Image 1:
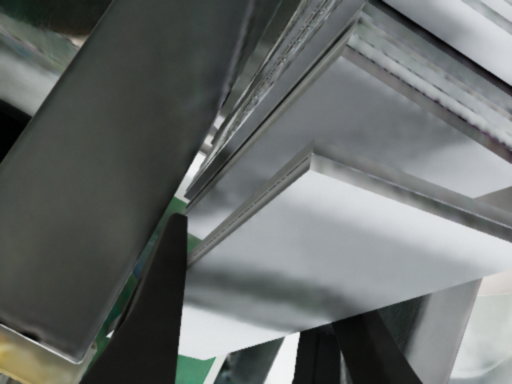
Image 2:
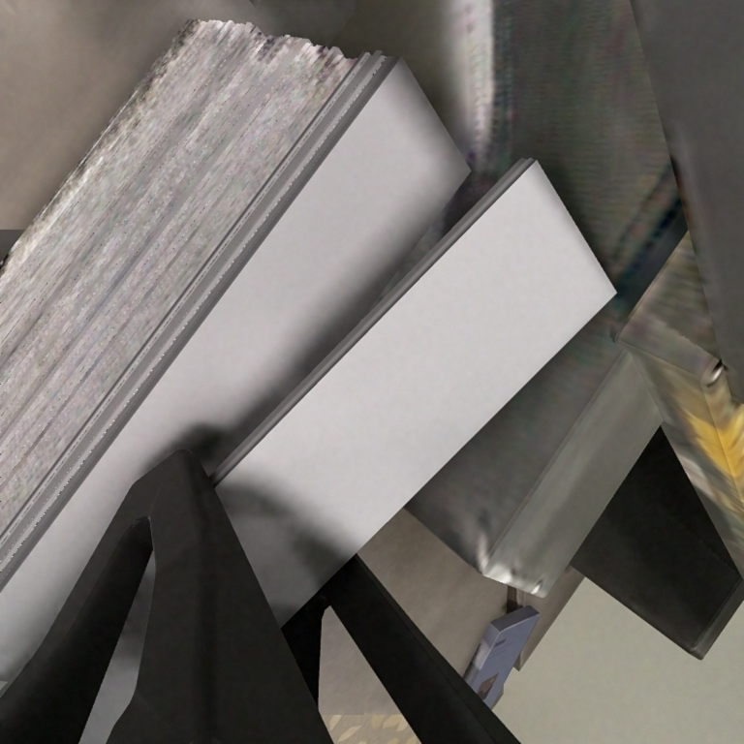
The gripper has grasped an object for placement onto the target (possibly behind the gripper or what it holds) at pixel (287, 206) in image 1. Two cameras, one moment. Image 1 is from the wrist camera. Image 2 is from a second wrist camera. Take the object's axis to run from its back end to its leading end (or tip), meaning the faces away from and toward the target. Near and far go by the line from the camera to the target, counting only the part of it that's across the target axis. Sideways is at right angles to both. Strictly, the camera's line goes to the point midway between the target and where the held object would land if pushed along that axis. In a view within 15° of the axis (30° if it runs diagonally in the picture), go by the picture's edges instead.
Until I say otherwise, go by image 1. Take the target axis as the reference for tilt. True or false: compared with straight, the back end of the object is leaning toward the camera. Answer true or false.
true
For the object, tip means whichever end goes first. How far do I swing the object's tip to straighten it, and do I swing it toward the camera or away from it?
6°, toward the camera
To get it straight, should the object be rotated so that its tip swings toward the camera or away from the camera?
Toward the camera
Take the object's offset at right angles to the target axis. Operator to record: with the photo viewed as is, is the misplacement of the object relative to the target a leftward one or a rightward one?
Leftward
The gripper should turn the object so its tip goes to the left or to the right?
So the tip goes to the right.
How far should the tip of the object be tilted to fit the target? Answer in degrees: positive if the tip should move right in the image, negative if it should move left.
+15°
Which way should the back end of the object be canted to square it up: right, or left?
It should be canted left.
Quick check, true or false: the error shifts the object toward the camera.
True
